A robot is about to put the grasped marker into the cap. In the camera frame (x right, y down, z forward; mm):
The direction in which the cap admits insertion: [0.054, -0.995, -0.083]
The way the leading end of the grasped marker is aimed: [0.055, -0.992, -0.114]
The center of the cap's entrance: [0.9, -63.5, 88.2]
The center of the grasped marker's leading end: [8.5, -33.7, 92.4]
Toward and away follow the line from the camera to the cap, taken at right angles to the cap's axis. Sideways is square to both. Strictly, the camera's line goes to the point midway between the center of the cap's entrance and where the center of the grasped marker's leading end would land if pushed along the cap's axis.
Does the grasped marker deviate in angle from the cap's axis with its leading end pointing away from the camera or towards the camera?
towards

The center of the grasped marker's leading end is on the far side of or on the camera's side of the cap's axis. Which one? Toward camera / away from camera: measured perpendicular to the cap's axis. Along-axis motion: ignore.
far side

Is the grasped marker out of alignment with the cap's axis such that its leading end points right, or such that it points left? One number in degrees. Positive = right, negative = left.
0

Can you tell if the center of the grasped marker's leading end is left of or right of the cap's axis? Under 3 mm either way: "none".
right
